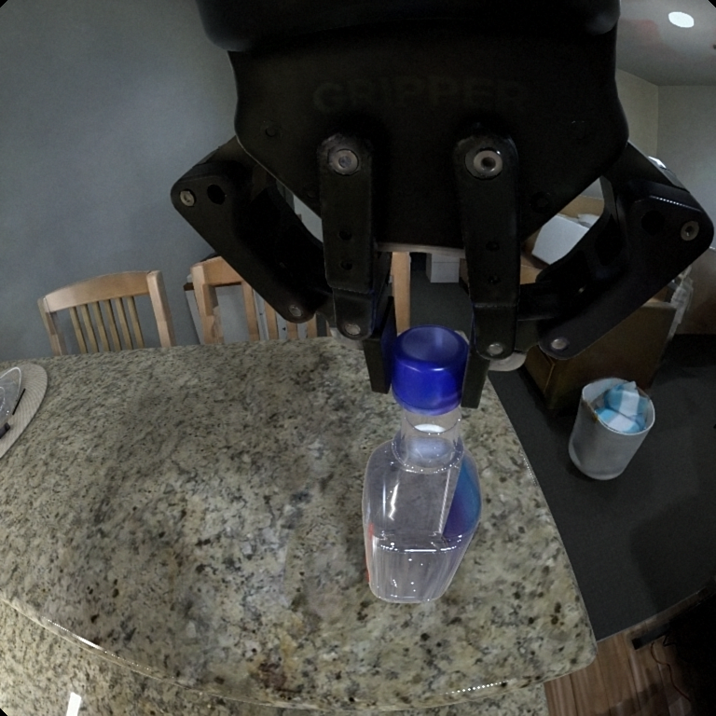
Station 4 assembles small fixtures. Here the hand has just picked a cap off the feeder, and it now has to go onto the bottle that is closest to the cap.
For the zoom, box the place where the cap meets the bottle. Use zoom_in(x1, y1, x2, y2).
zoom_in(350, 320, 490, 460)
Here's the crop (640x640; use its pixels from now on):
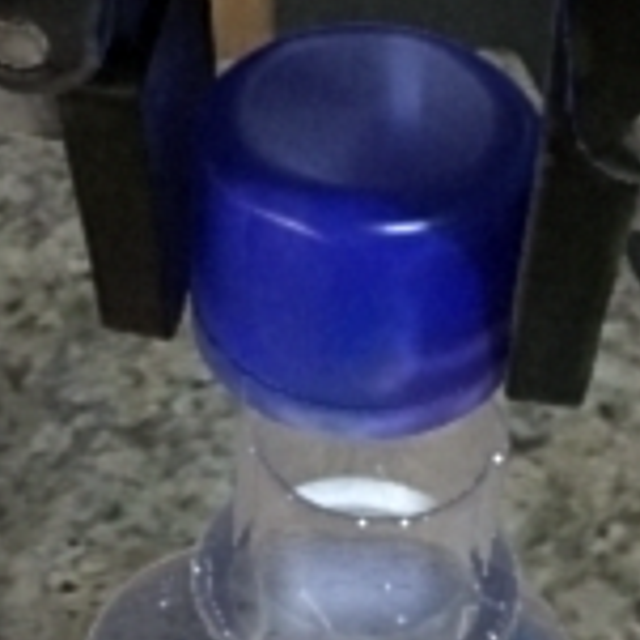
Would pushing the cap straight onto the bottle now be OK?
Not yet. Tilt the cap's upper end 6° away from the viewer, pivoting on its leading end. Move the cap 2.7 mm to the right and 6.5 mm toward the viewer. Then slide it straight on.
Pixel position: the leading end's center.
[357, 316]
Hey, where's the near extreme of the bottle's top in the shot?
[364, 530]
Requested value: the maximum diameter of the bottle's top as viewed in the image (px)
272
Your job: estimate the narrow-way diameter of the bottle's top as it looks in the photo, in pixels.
186
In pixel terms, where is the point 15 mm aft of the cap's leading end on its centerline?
[367, 189]
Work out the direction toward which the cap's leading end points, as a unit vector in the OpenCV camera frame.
[0.08, 0.77, 0.63]
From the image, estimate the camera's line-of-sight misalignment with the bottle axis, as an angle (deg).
48
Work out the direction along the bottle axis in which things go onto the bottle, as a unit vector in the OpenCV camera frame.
[0.05, 0.83, 0.55]
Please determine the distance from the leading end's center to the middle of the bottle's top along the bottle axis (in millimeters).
7.9
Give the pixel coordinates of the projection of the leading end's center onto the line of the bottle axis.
[382, 365]
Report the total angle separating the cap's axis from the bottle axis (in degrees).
6
